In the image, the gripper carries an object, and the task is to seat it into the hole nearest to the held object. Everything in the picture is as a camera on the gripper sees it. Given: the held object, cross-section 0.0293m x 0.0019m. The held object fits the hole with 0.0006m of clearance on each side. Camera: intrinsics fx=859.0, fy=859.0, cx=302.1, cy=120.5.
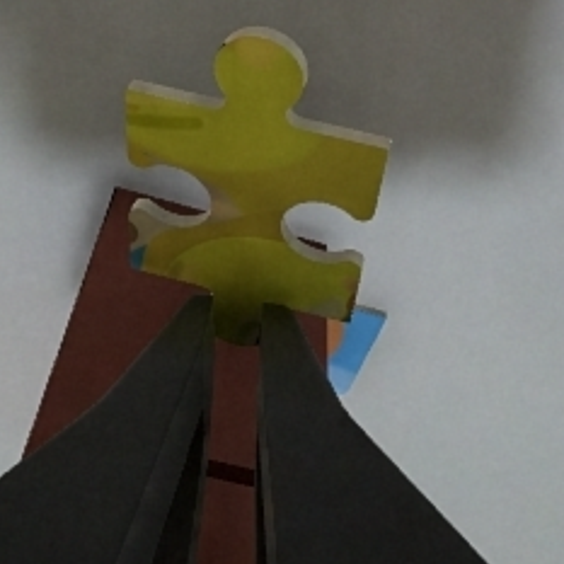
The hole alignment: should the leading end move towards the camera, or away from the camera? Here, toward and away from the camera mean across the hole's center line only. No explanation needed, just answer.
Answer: away
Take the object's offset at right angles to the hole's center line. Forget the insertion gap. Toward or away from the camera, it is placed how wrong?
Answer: Too much toward the camera
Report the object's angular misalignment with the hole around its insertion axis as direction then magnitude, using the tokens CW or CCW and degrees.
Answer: CW 10.5
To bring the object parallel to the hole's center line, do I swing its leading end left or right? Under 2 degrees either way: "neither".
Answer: left
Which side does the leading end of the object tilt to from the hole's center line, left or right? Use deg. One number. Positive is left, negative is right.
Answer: -10.6
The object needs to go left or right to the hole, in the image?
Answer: Right
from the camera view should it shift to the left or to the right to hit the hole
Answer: to the right
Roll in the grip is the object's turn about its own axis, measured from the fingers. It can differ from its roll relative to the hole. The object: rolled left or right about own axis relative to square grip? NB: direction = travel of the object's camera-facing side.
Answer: left
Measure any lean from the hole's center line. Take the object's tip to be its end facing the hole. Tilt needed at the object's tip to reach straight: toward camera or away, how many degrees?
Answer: Toward, 9.4°
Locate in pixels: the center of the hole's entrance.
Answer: (194, 464)
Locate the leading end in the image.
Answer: (236, 339)
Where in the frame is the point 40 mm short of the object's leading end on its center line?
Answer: (257, 109)
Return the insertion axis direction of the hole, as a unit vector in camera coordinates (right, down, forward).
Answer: [-0.32, 0.80, 0.51]
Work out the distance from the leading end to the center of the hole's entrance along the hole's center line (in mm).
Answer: 33.3 mm
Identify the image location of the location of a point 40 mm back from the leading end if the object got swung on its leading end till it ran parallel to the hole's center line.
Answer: (336, 101)
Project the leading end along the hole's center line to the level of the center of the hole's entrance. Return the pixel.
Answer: (176, 482)
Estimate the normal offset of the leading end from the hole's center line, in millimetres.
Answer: 4.4 mm
